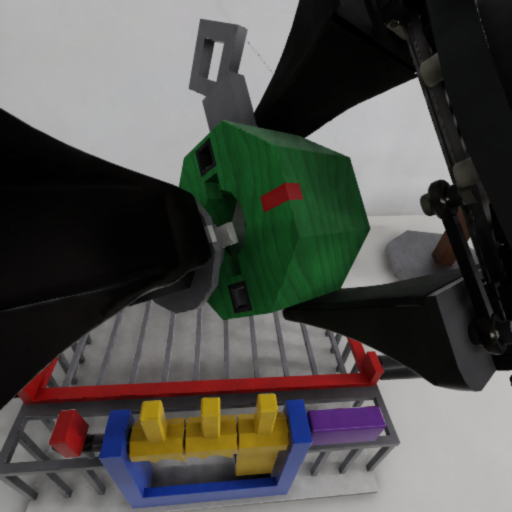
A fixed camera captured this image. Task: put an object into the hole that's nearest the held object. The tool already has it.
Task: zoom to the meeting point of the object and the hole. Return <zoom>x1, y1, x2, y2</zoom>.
<zoom>100, 110, 320, 330</zoom>
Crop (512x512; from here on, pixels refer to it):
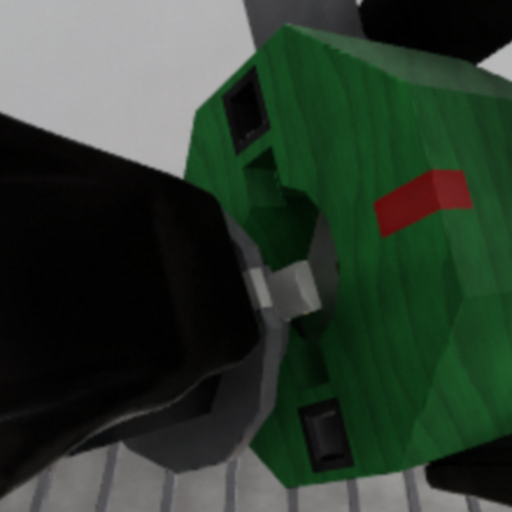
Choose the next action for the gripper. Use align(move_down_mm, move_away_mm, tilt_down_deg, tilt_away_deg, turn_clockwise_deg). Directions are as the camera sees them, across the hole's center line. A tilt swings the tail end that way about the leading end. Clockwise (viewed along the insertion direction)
align(-6.6, -6.9, -2, 12, 0)
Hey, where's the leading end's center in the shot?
[238, 317]
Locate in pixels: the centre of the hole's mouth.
[284, 269]
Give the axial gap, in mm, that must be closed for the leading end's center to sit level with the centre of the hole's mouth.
4.8 mm
